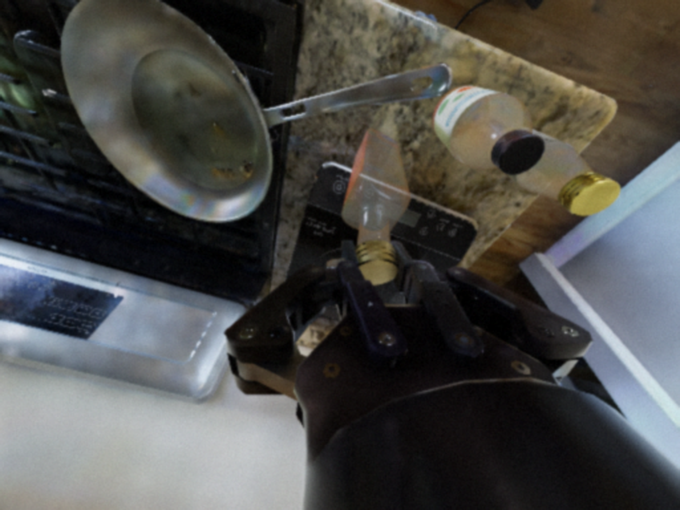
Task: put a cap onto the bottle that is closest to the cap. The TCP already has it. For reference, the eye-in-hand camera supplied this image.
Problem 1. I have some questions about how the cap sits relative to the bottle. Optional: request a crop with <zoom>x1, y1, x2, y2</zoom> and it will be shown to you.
<zoom>300, 180, 440, 320</zoom>
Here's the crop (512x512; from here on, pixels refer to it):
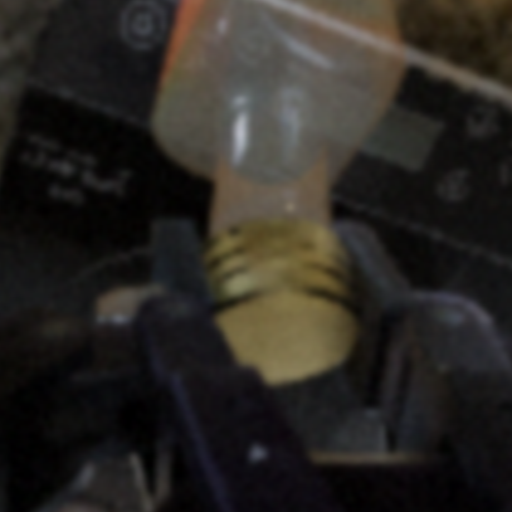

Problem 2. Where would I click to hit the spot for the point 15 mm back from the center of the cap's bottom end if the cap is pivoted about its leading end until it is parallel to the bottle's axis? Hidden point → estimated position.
(265, 323)

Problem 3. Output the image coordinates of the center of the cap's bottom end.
(266, 270)

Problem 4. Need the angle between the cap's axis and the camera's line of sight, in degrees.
52°

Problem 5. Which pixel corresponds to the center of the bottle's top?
(268, 256)

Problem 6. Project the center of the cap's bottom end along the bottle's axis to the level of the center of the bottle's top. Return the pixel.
(267, 249)

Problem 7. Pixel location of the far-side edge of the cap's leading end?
(263, 316)

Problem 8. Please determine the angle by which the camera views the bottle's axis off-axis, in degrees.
39°

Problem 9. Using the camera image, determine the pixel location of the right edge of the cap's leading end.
(347, 263)

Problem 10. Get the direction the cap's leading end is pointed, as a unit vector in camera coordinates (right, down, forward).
[-0.03, -0.78, 0.62]

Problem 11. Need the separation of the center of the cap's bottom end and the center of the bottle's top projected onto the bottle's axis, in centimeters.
0.64 cm

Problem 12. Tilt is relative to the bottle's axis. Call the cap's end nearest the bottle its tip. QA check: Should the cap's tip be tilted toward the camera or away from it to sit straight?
The tip should be tilted 12° away from the camera.

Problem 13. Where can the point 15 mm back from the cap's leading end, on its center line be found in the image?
(276, 334)
